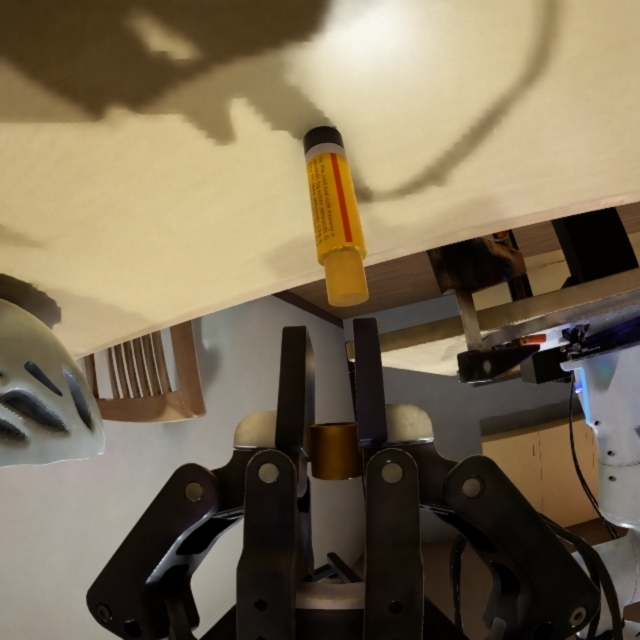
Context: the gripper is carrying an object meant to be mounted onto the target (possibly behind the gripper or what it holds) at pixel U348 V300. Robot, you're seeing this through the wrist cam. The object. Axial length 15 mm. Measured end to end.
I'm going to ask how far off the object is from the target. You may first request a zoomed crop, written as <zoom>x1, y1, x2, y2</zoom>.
<zoom>190, 200, 500, 510</zoom>
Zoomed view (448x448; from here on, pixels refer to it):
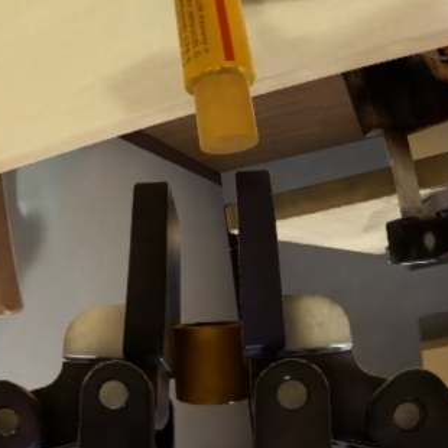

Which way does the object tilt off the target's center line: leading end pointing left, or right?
right

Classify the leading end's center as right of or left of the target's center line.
left

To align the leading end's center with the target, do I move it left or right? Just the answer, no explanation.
right

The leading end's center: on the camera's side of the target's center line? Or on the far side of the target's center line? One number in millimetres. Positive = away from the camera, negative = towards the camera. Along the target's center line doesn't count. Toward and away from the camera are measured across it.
+8.0

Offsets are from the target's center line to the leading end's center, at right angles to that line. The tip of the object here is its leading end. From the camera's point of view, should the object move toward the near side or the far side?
Toward the near side.
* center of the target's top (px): (229, 144)
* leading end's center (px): (210, 323)
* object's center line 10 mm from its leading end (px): (212, 371)
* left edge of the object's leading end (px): (172, 325)
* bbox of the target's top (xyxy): [200, 134, 258, 154]
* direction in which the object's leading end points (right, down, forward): [-0.04, -0.97, 0.26]
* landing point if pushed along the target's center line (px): (191, 161)
